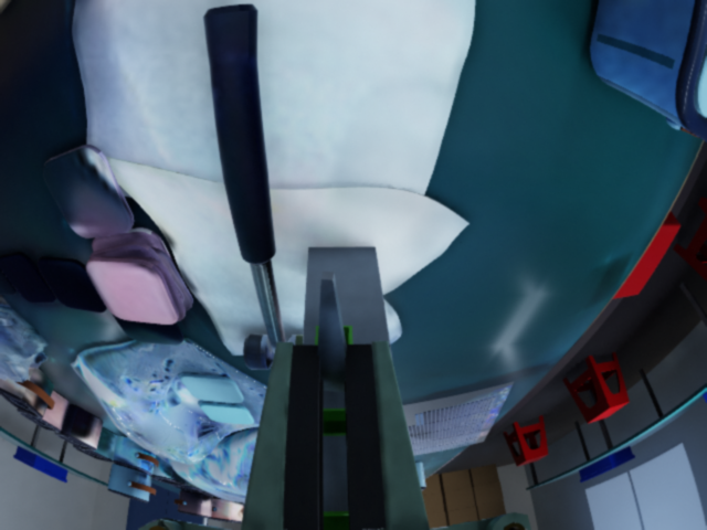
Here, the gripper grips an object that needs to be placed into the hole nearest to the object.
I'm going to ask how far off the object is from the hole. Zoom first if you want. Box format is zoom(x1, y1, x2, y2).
zoom(260, 290, 400, 430)
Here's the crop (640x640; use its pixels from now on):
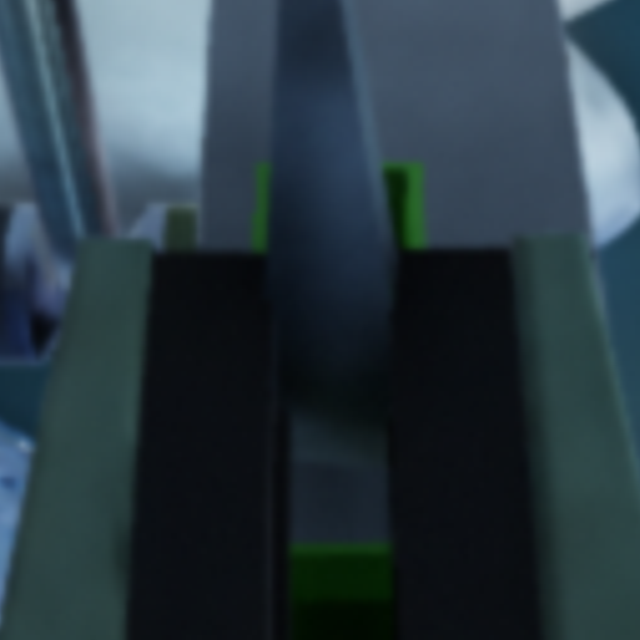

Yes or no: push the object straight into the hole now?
No. Swing the object's tail end 6 degrees away from the camera, pivoting on its leading end. Turn it 7 degrees counterclockwise, as seen from its tail end. Move the object 5 mm toward the camera. Then push it straight in.

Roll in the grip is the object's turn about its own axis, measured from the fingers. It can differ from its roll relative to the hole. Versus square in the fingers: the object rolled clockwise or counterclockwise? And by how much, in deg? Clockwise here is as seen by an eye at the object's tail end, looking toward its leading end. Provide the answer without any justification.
clockwise, 6 degrees

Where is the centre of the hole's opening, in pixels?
(349, 605)

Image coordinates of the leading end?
(343, 442)

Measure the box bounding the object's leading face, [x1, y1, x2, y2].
[288, 414, 398, 469]

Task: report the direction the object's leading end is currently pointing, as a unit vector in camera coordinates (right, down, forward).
[-0.02, 0.66, 0.75]

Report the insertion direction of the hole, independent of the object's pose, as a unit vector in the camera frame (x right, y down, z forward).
[-0.04, 0.73, 0.69]

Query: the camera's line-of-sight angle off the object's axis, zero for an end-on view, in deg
20 degrees

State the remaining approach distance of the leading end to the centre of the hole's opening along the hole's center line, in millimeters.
24 mm

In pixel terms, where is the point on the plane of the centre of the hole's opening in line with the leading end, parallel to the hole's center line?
(346, 555)

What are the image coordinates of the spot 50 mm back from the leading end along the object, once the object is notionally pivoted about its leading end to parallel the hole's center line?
(338, 7)

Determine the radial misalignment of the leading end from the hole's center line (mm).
5 mm
